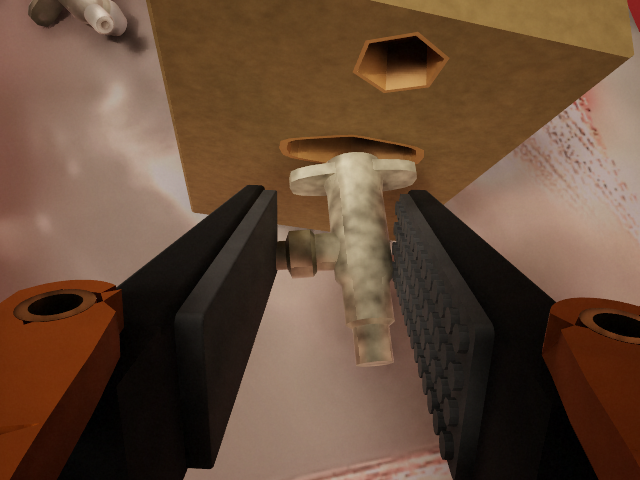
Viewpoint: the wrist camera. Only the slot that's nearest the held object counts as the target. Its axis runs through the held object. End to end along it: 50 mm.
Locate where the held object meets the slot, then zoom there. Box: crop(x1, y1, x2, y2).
crop(80, 0, 460, 380)
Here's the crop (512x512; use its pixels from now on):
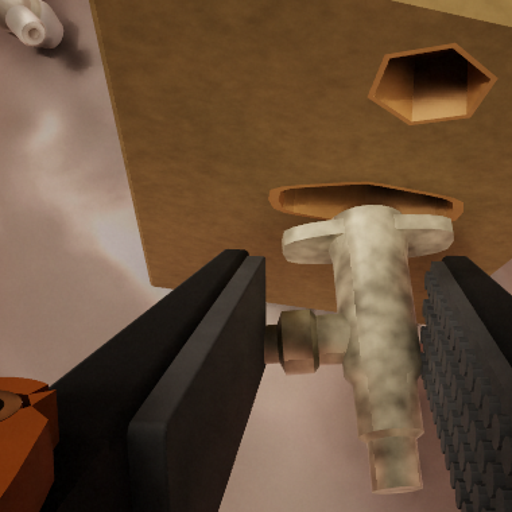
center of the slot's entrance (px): [365, 205]
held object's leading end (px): [366, 226]
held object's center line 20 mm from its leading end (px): [377, 322]
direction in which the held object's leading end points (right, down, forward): [-0.08, -0.92, 0.37]
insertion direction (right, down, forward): [0.08, -0.95, 0.29]
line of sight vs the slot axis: 62°
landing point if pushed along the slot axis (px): [367, 206]

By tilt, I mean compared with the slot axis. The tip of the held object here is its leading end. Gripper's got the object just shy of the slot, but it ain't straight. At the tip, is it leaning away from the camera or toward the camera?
Away

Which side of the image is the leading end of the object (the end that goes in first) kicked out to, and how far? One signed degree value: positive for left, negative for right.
9°

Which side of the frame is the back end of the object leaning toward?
Right
